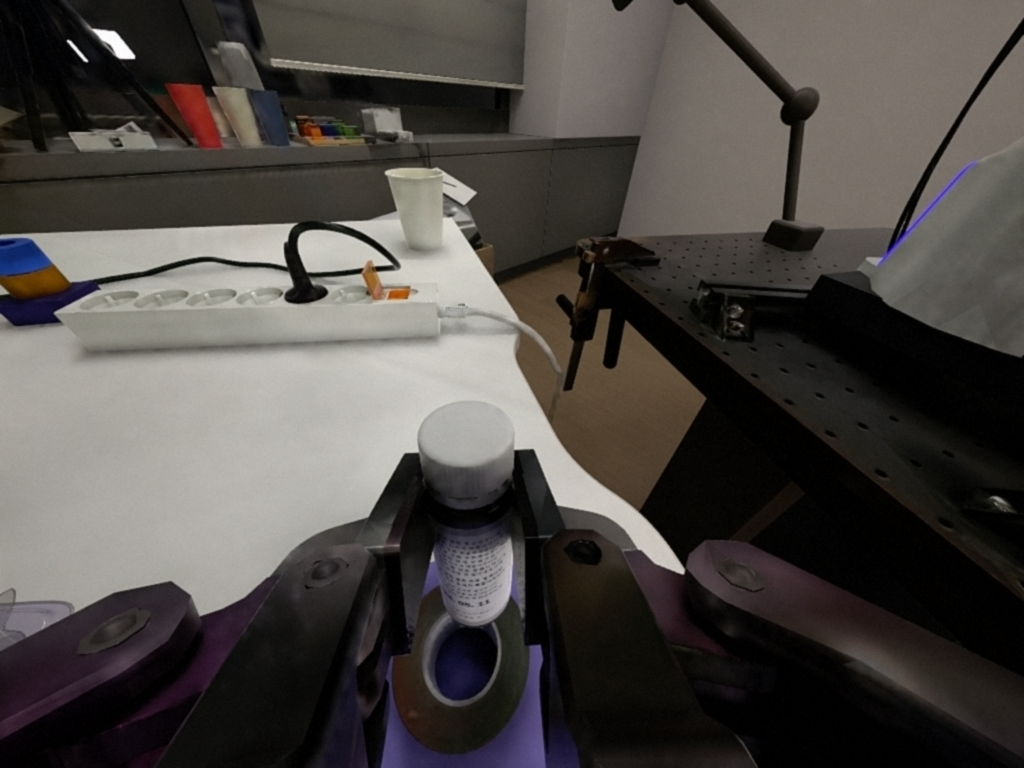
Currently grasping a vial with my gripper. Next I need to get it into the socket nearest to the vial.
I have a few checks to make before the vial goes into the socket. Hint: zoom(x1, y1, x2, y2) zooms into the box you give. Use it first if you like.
zoom(280, 388, 660, 768)
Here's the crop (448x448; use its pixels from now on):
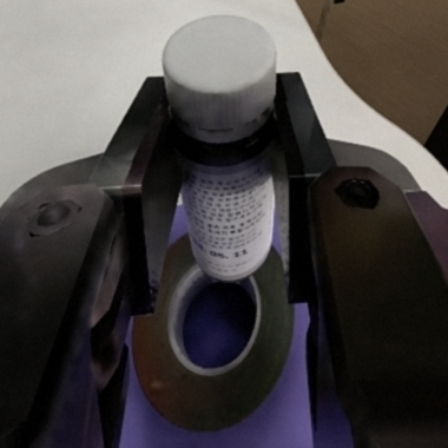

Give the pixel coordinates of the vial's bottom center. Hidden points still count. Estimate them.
(232, 238)

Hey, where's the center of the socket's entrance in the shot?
(214, 310)

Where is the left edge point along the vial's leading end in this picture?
(193, 237)

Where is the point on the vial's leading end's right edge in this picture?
(271, 238)

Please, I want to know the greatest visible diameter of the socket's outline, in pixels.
108 px

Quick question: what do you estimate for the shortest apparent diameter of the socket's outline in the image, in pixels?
83 px

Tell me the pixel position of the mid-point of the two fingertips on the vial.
(226, 113)

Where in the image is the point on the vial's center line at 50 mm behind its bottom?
(226, 139)

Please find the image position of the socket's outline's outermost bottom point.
(209, 368)

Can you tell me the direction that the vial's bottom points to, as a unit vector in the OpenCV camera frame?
[-0.03, 0.82, 0.57]

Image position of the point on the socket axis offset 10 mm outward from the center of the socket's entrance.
(212, 303)

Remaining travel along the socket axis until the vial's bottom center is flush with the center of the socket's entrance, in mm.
Hard to tell when looking along the axis: about 22 to 39 mm. A look from the side would settle it.

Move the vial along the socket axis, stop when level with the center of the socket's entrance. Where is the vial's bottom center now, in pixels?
(235, 264)

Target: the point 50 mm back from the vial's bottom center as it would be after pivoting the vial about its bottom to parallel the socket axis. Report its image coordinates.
(224, 159)

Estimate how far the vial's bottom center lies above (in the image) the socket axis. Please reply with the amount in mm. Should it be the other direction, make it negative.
12.5

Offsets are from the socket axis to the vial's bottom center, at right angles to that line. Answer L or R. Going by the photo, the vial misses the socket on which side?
R

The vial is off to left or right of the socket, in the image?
Right

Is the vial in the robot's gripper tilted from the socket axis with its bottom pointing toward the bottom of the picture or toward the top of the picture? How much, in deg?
down, 5°

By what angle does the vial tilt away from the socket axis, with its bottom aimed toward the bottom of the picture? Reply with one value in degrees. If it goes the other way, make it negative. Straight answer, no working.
5
